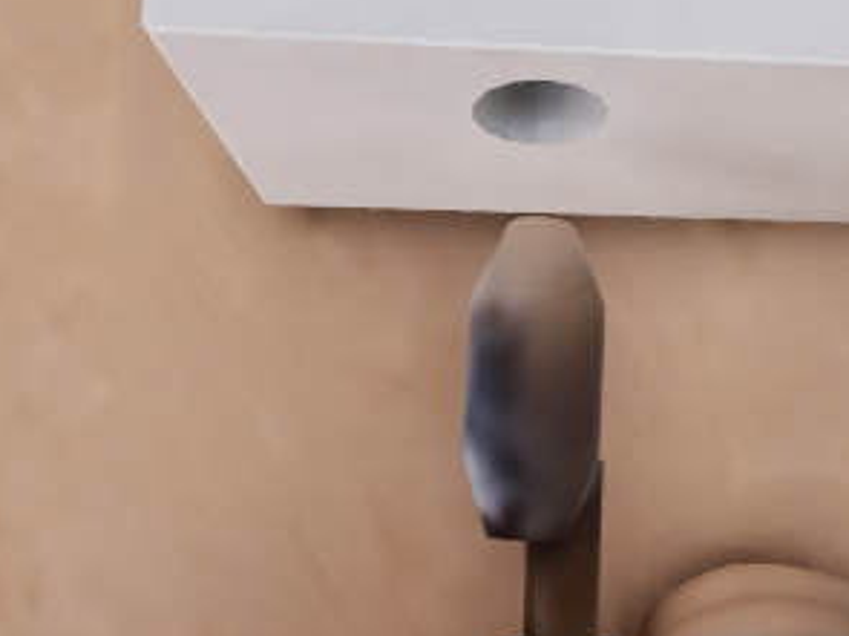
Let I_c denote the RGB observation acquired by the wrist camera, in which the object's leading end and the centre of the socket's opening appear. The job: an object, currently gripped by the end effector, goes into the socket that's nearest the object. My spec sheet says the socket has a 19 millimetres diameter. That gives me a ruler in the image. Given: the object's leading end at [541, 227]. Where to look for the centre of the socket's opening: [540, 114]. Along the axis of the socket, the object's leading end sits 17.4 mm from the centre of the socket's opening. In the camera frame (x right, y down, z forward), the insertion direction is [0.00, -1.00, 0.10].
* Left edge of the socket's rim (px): [471, 114]
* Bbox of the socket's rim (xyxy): [472, 79, 608, 145]
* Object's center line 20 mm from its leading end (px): [536, 376]
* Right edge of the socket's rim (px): [608, 115]
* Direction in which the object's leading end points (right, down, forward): [0.03, -1.00, 0.07]
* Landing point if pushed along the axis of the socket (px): [540, 101]
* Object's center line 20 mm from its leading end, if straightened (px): [541, 376]

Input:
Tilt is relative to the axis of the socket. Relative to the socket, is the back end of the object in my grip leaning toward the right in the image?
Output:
No

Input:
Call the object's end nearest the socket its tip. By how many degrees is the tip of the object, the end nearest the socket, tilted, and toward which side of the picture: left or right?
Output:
1.8° to the right

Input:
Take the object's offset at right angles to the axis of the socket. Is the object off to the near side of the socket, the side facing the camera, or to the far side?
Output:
near

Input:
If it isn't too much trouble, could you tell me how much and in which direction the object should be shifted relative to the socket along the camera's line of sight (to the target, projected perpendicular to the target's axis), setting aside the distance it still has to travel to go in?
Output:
4 mm away from the camera

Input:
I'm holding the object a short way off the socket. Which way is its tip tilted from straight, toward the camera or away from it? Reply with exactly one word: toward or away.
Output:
toward

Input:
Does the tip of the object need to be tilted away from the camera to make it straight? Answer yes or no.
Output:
yes
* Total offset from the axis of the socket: 4 mm
